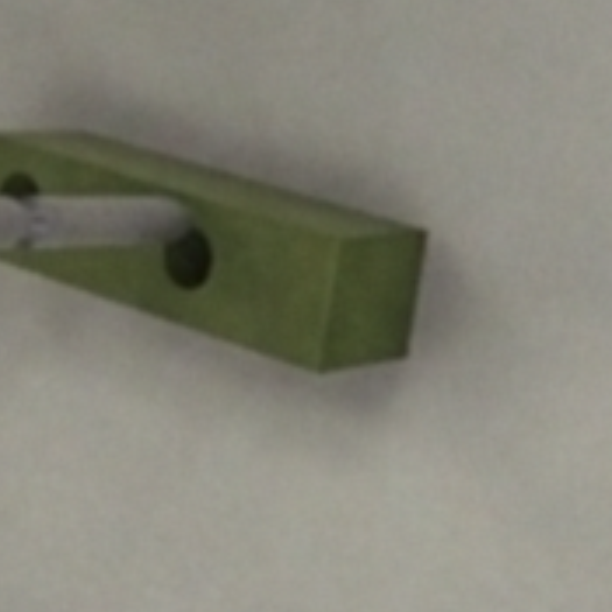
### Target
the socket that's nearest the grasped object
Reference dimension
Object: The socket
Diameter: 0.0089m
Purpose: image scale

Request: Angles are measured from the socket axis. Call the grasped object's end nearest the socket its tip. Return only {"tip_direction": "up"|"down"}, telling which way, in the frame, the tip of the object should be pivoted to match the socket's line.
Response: {"tip_direction": "up"}
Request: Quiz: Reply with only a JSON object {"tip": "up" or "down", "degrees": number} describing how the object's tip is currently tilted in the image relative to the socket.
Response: {"tip": "down", "degrees": 2}
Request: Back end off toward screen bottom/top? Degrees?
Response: Toward screen top, 2°
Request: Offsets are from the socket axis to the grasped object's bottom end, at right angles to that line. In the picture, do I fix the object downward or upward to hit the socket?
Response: Fix it downward in the picture.
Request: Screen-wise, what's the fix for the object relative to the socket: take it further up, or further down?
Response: Take it further down on the screen.
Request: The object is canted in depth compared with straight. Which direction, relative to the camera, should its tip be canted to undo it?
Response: Toward the camera
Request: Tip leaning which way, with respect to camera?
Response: Away from the camera.
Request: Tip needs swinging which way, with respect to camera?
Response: Toward the camera.
